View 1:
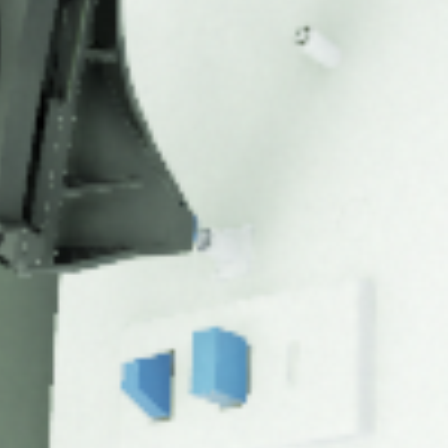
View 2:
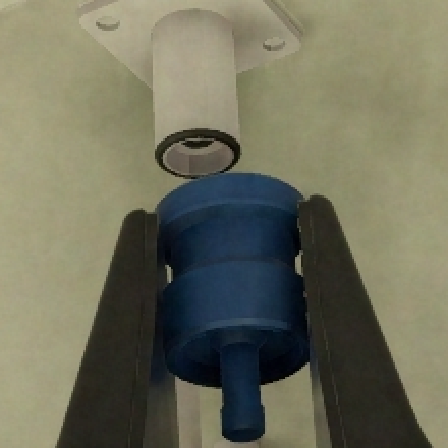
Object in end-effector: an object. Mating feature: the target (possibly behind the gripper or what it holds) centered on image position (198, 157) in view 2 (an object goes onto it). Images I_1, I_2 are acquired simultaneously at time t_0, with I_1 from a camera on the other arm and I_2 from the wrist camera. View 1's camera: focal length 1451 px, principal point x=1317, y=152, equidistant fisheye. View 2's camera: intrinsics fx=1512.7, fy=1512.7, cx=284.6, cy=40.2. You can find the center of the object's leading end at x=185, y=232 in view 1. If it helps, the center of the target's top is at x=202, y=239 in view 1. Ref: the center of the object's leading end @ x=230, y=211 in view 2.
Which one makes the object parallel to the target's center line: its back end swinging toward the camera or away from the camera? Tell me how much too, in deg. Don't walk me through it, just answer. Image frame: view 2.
away, 1°
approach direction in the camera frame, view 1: [0.04, 0.33, 0.94]
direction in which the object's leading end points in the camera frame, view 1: [0.05, 0.32, 0.95]
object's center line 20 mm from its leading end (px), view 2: x=242, y=410
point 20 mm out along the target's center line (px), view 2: x=207, y=347
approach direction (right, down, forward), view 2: [-0.07, -0.80, 0.60]
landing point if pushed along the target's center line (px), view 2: x=226, y=153
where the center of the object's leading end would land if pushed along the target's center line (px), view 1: x=198, y=238
